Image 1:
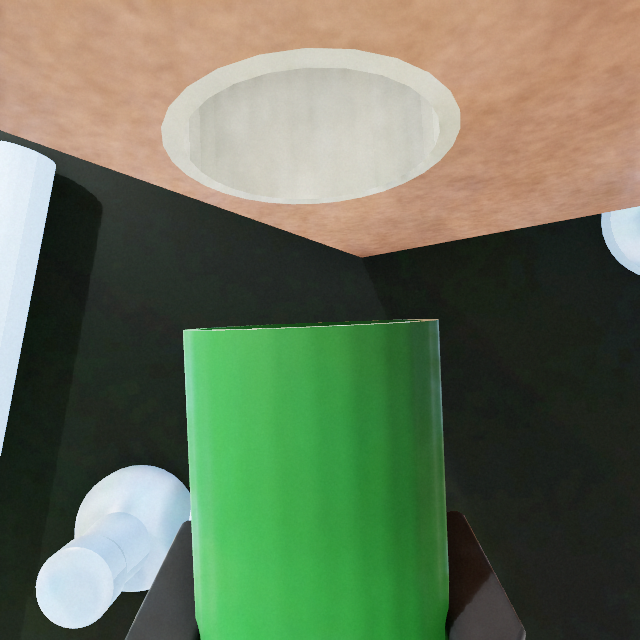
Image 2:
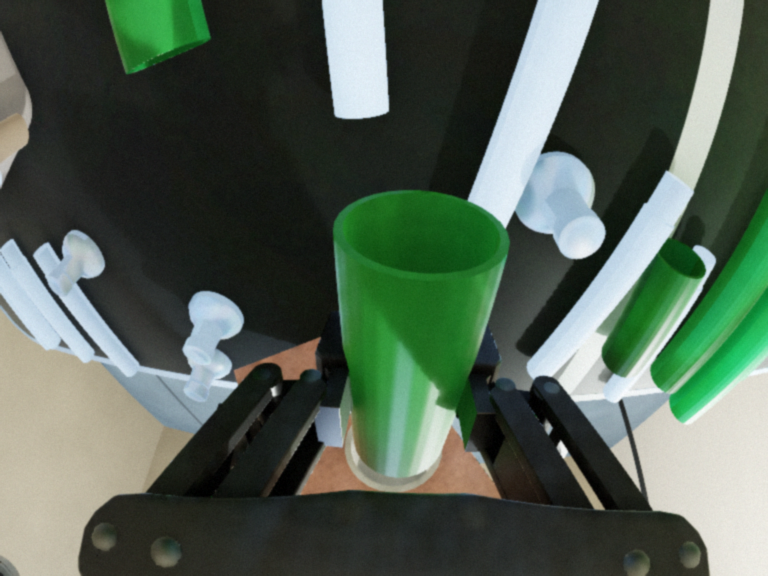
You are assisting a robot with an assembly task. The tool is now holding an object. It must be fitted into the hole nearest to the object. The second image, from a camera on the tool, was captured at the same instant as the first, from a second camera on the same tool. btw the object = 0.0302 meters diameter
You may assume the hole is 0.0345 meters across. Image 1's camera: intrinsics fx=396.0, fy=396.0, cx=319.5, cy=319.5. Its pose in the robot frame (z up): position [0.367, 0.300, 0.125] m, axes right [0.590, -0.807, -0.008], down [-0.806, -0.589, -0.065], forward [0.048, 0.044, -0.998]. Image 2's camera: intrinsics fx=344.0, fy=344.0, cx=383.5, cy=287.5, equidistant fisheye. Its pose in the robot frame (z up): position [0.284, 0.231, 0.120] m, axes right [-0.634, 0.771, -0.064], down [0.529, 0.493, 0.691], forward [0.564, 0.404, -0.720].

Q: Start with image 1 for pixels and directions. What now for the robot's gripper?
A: Tilt the object's back end 4° towards the camera, pivoting on its leading end. Shift the object 5.2 mm away from the camera. Then push it straight in.
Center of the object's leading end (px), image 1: [311, 324]
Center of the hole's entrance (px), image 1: [312, 153]
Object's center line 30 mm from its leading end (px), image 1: [321, 564]
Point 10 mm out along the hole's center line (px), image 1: [316, 222]
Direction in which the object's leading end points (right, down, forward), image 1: [-0.04, -1.00, -0.01]
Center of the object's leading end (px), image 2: [398, 436]
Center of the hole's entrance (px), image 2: [393, 445]
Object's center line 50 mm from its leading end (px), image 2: [410, 338]
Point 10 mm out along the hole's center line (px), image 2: [394, 437]
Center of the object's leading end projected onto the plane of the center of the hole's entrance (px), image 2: [396, 457]
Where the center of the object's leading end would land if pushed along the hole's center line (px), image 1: [301, 134]

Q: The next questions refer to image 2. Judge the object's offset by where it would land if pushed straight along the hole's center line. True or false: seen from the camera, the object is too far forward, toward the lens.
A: True

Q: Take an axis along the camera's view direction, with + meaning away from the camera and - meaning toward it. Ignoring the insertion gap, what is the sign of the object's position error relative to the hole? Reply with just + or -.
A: -
